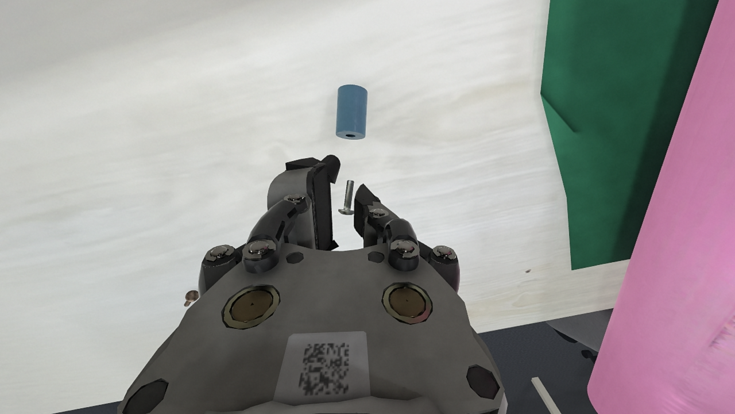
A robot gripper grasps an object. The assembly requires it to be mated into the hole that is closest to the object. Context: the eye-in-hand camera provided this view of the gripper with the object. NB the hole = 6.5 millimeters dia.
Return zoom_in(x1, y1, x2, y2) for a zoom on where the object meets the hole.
zoom_in(300, 100, 440, 240)
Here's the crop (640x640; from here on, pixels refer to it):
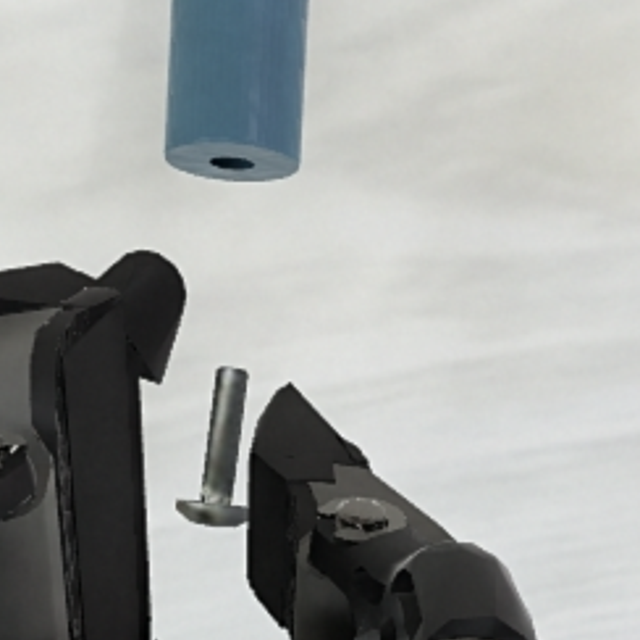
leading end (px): [232, 368]
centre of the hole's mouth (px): [232, 163]
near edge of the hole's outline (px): [232, 156]
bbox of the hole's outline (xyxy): [209, 156, 255, 170]
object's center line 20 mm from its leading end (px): [215, 505]
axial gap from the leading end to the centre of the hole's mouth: 28.6 mm
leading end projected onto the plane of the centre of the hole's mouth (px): [242, 169]
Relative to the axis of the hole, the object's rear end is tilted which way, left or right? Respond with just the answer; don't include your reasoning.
left
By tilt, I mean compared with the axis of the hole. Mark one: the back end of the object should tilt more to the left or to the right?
right
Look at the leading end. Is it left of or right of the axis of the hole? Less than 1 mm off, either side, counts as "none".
right
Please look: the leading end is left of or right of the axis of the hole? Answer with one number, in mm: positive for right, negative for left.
1.6
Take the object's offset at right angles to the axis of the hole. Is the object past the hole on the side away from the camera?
Yes
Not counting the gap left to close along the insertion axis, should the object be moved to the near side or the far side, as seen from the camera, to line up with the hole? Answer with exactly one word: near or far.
near
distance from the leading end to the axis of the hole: 3.3 mm
